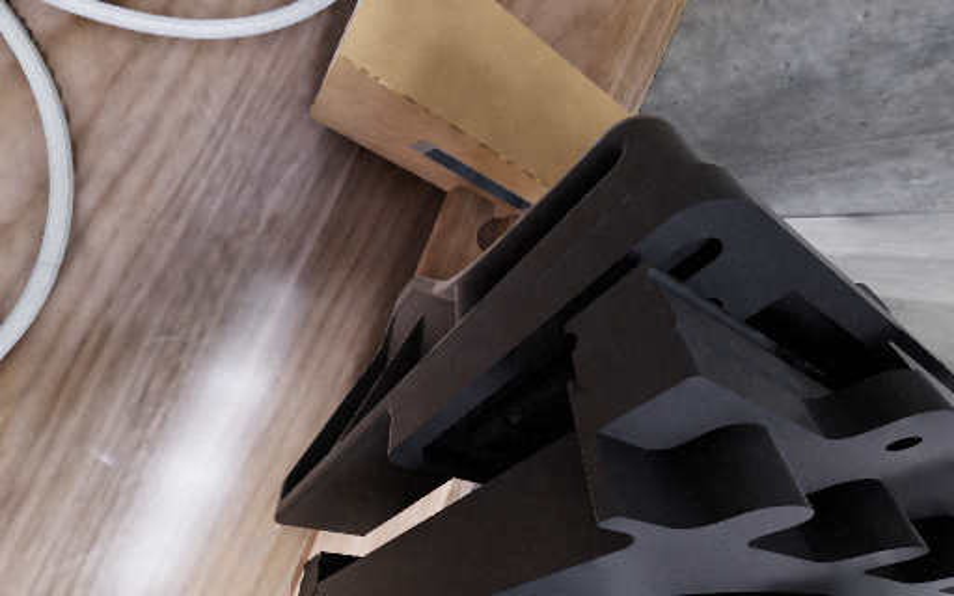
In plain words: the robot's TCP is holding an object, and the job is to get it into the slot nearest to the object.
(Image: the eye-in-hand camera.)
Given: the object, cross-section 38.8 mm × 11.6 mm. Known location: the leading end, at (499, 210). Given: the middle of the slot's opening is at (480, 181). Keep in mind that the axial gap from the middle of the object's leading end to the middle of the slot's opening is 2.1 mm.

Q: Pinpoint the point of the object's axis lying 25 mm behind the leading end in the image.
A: (474, 272)
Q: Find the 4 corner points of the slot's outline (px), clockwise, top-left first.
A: (422, 153), (436, 147), (536, 207), (517, 208)
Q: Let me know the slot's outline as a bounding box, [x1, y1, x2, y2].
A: [422, 147, 536, 208]
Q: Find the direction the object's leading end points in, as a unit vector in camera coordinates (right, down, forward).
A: [0.36, -0.93, 0.07]
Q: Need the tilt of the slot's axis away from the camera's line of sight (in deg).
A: 74
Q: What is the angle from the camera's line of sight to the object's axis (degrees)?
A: 75
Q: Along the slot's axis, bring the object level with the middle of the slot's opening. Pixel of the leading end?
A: (501, 204)
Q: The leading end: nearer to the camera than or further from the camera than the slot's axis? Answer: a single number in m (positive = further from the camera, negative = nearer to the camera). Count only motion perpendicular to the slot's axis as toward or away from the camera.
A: 0.0180
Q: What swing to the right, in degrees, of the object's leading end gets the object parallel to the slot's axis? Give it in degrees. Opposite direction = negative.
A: 1
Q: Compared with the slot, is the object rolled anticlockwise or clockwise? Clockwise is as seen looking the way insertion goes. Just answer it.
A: anticlockwise
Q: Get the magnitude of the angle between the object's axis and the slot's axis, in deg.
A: 2
